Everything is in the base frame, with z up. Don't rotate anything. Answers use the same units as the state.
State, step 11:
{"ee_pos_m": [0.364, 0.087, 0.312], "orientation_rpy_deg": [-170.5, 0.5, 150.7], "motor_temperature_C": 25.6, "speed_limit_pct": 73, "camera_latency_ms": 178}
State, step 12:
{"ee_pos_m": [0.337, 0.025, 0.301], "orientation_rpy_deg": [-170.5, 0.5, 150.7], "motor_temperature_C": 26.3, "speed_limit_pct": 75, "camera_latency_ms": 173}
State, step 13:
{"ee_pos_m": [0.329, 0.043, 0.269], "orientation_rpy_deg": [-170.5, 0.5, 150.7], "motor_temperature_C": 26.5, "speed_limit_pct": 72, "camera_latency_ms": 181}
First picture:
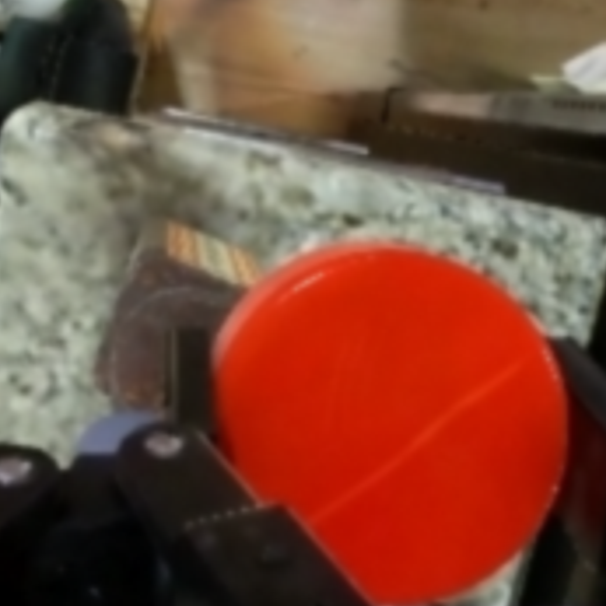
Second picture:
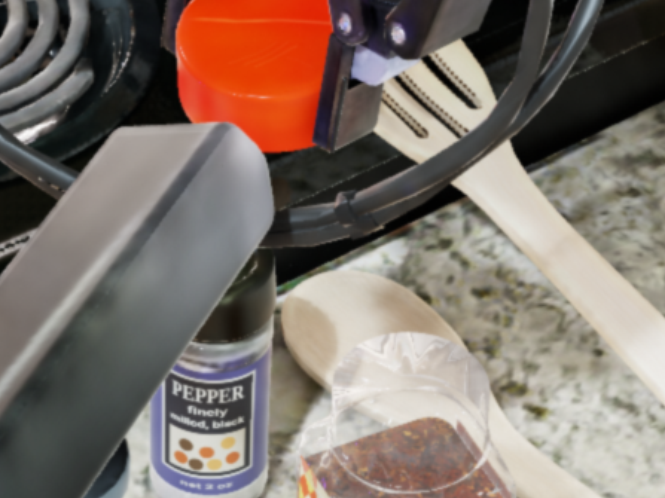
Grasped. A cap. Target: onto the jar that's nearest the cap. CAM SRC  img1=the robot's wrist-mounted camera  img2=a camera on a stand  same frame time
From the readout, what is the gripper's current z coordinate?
0.269
